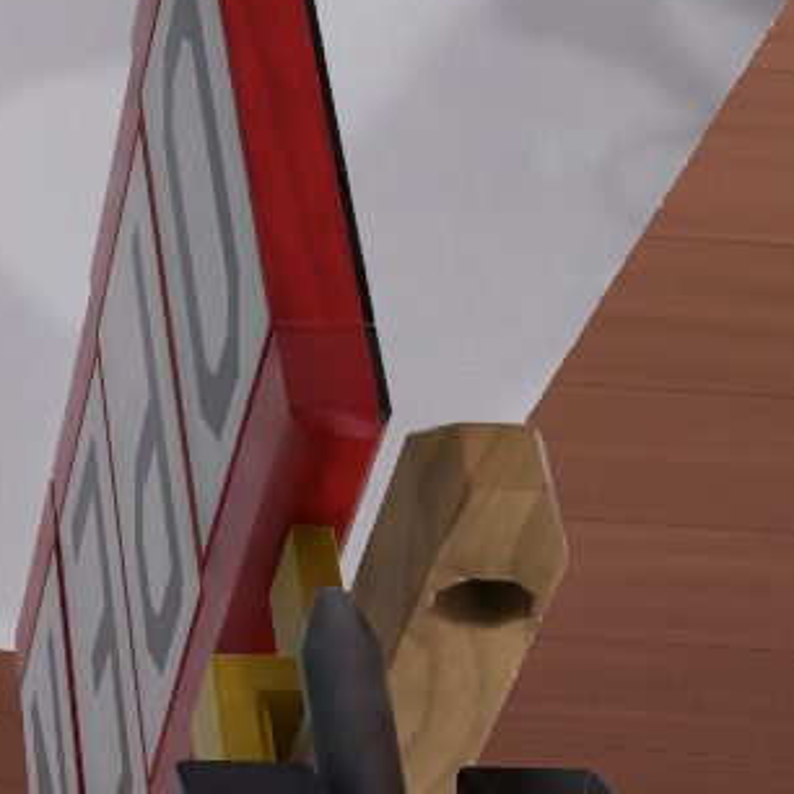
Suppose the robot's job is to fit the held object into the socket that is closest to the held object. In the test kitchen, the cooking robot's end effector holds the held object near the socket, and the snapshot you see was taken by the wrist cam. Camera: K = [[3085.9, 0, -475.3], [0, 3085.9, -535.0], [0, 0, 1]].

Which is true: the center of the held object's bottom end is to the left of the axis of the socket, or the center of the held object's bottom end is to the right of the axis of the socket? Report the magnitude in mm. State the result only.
9.3 mm left

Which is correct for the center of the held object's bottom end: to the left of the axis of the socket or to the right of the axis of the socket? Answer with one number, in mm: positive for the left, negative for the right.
9.3

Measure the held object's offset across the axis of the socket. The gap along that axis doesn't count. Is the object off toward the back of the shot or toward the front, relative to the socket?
Toward the front

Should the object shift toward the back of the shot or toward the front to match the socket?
Toward the back

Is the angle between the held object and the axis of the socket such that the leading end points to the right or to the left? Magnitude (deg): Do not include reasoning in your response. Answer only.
1° right

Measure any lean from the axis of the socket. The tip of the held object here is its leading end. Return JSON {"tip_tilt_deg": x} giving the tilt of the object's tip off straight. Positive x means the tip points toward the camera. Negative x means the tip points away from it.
{"tip_tilt_deg": 4}

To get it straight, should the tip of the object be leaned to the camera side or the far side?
Lean it 4° to the far side.

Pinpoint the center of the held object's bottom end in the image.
[330, 590]

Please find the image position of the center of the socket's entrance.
[481, 603]

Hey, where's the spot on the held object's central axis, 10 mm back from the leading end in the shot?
[355, 749]

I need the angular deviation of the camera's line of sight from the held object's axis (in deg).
68

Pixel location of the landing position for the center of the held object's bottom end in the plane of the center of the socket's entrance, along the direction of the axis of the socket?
[326, 566]
